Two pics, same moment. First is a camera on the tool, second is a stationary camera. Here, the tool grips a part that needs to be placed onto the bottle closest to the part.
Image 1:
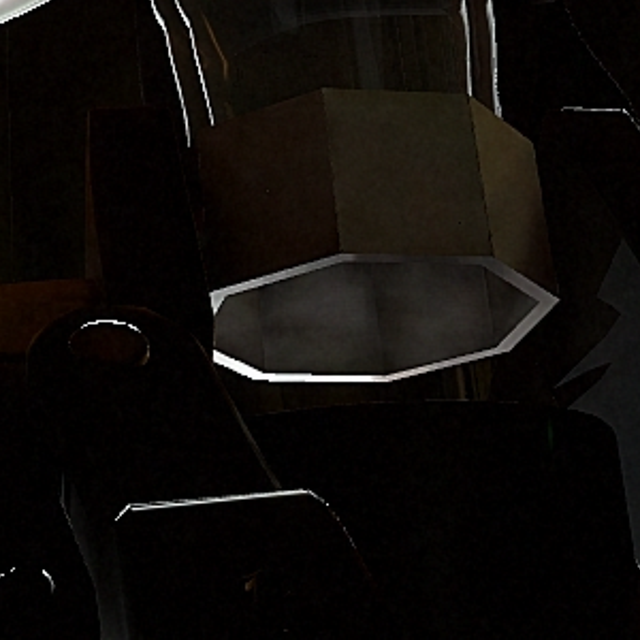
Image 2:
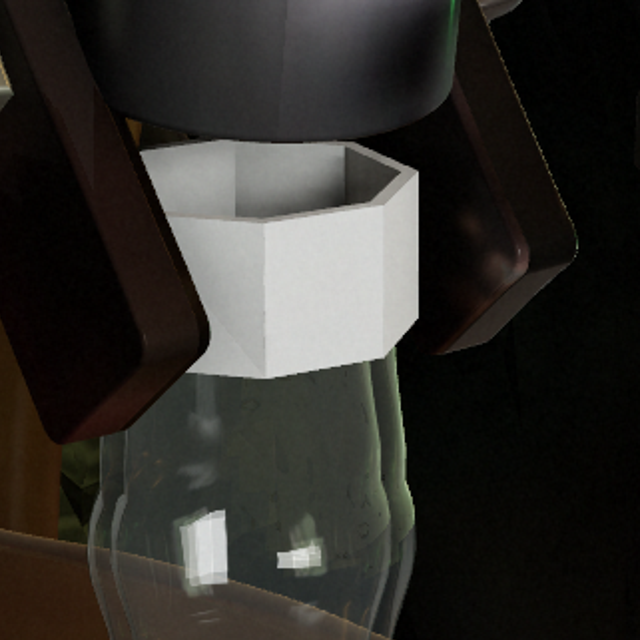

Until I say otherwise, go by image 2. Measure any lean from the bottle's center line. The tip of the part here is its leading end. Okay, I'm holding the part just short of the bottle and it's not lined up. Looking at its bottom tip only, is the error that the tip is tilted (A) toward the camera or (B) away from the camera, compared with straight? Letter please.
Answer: B
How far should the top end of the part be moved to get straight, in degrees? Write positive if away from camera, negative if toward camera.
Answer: +6.4°
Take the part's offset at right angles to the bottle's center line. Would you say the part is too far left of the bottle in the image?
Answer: No
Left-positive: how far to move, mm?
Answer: 0.7 mm
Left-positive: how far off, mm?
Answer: -0.7 mm
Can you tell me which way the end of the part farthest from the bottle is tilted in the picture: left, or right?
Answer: Right
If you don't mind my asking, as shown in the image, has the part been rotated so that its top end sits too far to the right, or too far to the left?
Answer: Its top end sits 4.0° too far to the right.
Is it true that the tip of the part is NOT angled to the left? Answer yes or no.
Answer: no
